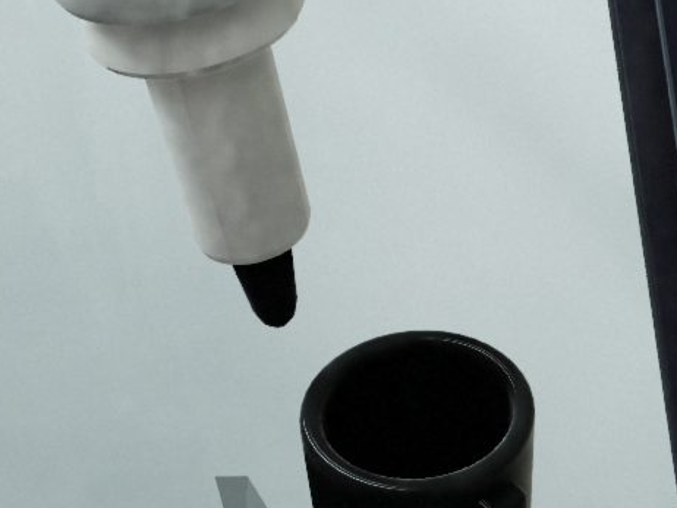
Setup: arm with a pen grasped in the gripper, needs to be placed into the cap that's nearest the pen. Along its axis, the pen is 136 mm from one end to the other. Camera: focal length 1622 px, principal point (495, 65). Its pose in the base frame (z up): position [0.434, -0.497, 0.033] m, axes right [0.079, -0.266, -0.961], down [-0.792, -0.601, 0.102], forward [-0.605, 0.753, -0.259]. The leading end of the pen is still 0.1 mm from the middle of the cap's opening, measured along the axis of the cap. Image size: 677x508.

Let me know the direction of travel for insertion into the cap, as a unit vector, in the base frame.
[-0.99, -0.13, -0.06]
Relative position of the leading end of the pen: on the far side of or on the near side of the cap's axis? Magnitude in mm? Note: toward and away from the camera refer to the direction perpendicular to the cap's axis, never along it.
8.7 mm to the far side
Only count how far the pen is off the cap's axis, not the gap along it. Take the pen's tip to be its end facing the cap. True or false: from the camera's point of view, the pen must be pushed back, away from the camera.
False
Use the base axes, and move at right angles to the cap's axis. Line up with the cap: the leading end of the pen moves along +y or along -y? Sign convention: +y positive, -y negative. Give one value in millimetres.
-9.7
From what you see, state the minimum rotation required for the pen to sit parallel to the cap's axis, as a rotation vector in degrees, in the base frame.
[-1, 7, -3]
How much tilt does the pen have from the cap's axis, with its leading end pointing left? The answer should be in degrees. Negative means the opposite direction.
-8
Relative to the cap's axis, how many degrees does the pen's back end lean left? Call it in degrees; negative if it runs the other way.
8
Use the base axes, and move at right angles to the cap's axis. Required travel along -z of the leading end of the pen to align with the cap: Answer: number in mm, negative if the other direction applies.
6.7
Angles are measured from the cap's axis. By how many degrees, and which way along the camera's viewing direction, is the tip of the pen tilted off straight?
2° toward the camera
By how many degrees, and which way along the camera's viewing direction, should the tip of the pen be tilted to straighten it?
2° away from the camera
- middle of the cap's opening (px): (417, 404)
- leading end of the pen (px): (280, 323)
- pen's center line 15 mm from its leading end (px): (227, 130)
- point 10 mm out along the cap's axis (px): (410, 274)
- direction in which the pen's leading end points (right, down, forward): [0.15, 0.85, 0.50]
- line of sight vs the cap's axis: 47°
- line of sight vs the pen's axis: 53°
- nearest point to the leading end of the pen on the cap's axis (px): (417, 403)
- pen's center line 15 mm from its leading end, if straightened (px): (260, 130)
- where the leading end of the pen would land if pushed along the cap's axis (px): (280, 324)
